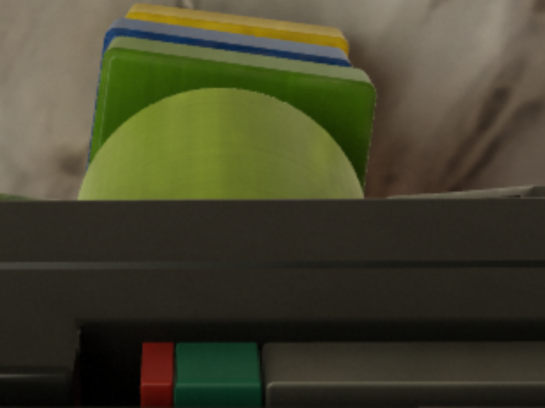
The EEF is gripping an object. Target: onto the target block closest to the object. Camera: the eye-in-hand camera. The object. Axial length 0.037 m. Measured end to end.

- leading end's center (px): (220, 225)
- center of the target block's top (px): (222, 202)
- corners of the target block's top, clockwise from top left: (102, 46), (376, 81), (342, 359), (69, 322)
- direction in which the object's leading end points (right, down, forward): [0.04, -0.15, 0.99]
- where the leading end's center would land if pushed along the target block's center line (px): (221, 204)
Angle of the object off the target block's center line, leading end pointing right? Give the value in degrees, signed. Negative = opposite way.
-1.0
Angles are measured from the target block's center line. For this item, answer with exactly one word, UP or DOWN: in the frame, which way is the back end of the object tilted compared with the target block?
DOWN
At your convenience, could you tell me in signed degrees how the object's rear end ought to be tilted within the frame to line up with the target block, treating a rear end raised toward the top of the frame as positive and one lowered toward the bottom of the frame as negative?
+8.5°
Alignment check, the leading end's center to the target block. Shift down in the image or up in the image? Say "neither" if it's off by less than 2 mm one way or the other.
neither
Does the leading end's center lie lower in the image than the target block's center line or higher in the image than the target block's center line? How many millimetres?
0.2 mm lower
